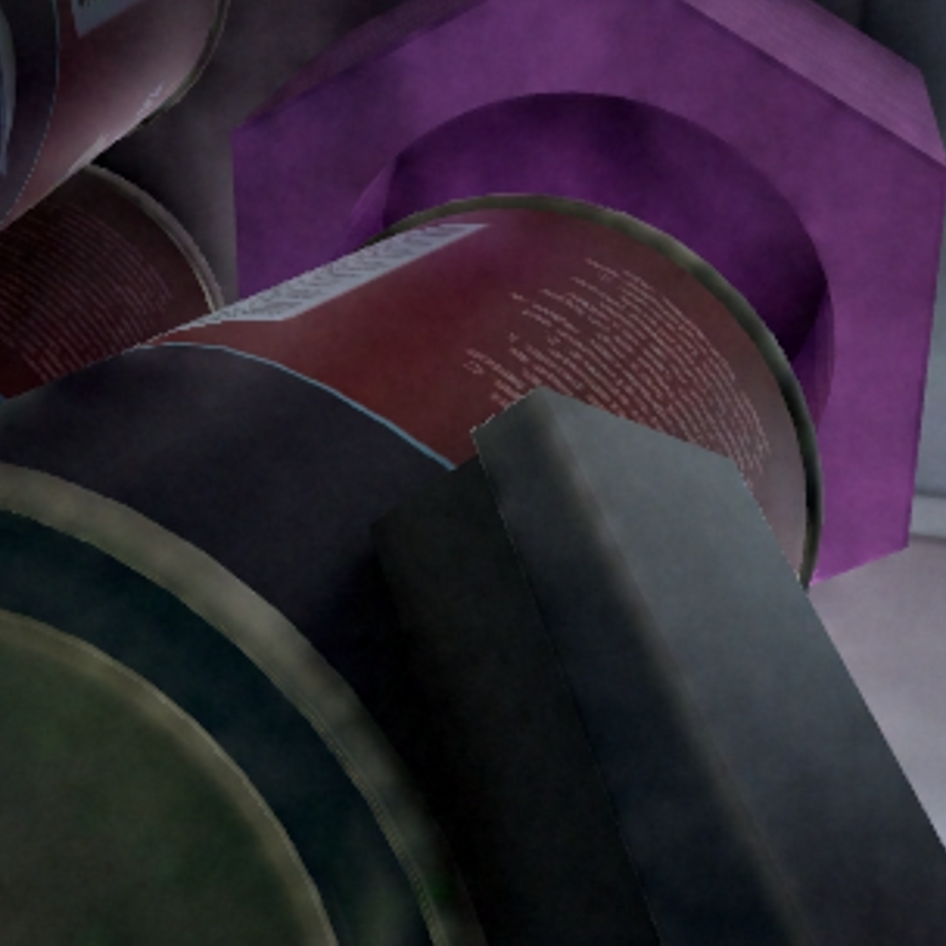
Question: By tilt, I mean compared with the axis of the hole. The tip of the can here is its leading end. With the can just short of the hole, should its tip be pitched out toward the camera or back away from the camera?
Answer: Out toward the camera
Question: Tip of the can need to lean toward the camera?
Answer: Yes
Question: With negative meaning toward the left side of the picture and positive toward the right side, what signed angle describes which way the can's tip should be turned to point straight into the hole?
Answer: -13°
